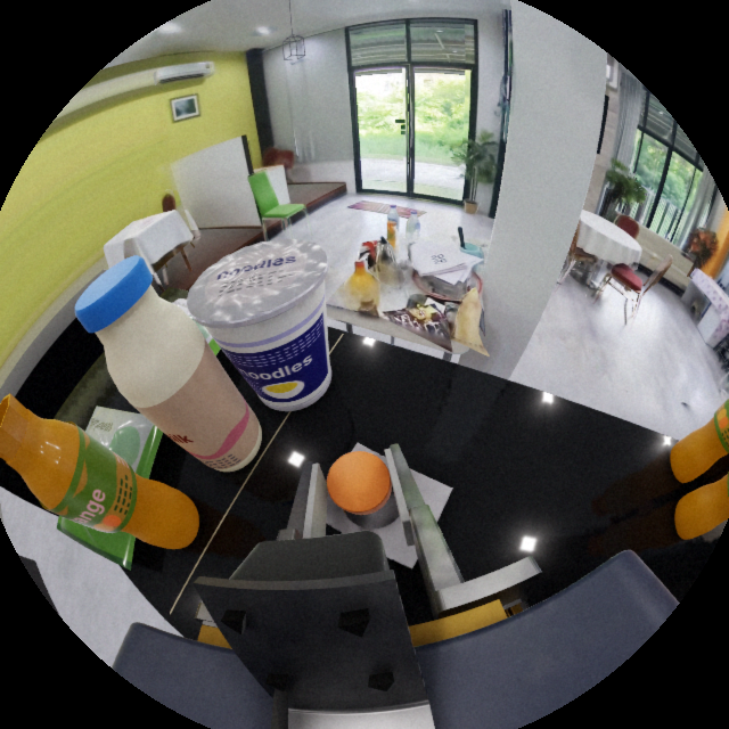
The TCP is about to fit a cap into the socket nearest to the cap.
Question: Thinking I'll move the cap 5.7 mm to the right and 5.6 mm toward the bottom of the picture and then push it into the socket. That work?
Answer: Not yet. Tilt the cap's top 4° to the right and 5° toward the top of the picture, pivoting on its lower end. Then make that move, and push it straight in.
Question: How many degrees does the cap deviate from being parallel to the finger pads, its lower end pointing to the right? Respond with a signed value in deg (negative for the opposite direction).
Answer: 0
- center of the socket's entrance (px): x=372, y=497
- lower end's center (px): x=362, y=486
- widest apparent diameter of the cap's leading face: 59 px
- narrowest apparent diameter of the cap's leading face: 56 px
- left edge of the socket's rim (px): x=340, y=498
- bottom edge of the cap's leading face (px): x=362, y=515
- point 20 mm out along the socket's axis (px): x=372, y=490
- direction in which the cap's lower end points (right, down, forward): [0.11, 0.57, 0.82]
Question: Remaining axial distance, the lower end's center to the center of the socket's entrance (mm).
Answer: Hard to tell from nearly end-on: probably 0 to 15 mm. A side view would help.
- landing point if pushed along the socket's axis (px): x=362, y=488
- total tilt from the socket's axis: 6°
